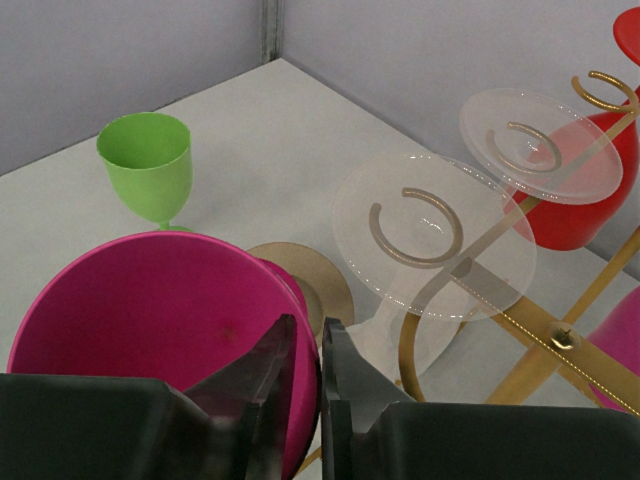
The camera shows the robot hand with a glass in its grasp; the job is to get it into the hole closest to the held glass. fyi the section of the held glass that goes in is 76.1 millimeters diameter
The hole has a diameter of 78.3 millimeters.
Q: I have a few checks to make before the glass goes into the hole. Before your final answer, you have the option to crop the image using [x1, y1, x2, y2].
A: [120, 190, 410, 480]
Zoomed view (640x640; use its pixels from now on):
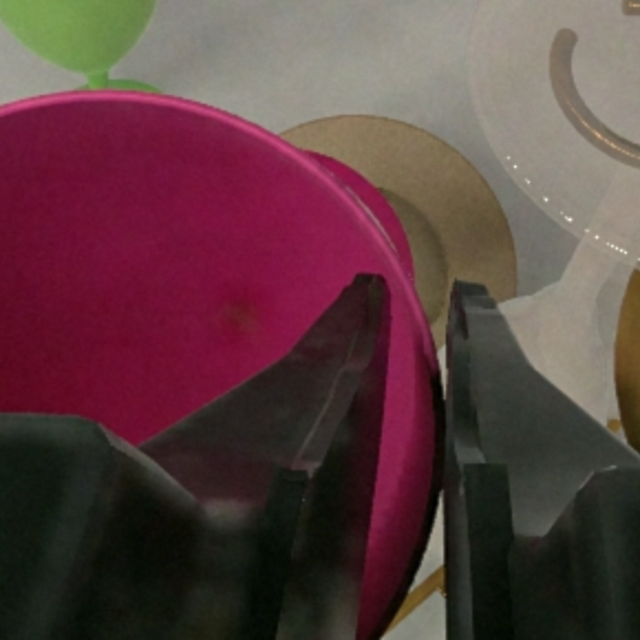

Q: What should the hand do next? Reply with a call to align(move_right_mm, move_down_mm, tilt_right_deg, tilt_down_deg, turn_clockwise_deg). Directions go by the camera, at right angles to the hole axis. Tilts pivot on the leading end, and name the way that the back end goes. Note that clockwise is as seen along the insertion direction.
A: align(10.6, 8.7, -1, -2, 0)
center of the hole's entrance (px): (354,276)
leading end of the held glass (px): (278,283)
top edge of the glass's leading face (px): (279,147)
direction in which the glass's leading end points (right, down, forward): [-0.02, 0.06, 1.00]

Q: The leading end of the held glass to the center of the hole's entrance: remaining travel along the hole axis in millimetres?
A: Unclear when looking along the axis: roughly 132 to 177 mm. A look from the side would help.
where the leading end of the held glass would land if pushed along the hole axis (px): (329,255)
